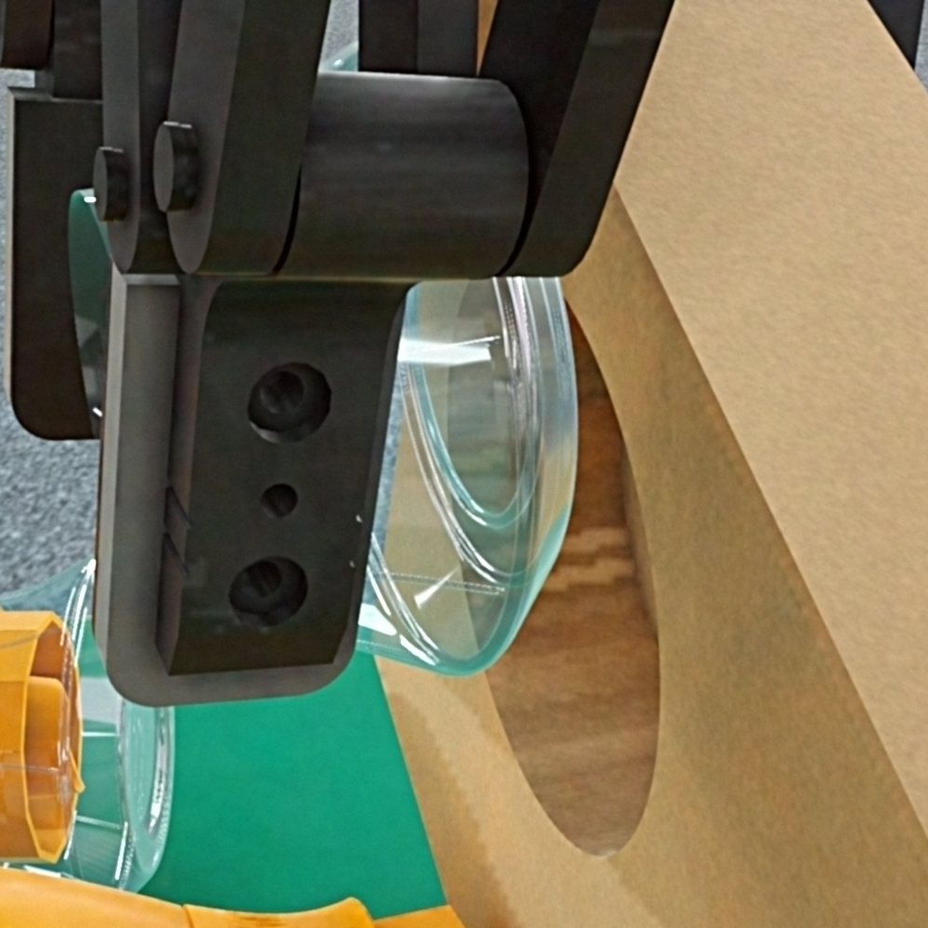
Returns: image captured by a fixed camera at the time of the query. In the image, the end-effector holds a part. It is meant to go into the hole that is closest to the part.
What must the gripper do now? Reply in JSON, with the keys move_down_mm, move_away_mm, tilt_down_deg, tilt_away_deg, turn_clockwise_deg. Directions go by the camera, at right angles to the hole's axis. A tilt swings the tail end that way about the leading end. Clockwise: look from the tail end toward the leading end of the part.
{"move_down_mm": 21.8, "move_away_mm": 4.0, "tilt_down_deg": -1, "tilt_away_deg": 4, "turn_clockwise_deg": 0}

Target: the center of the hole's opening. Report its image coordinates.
(536, 556)

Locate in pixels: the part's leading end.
(479, 355)

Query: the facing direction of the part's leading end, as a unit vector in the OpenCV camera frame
[0.95, -0.19, 0.24]

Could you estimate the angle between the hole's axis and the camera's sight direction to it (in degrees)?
73

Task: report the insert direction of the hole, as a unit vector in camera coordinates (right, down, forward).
[0.97, -0.17, 0.18]

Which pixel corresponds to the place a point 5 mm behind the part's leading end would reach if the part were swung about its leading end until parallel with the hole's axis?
(432, 362)

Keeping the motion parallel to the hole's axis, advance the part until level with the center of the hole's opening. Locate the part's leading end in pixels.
(516, 349)
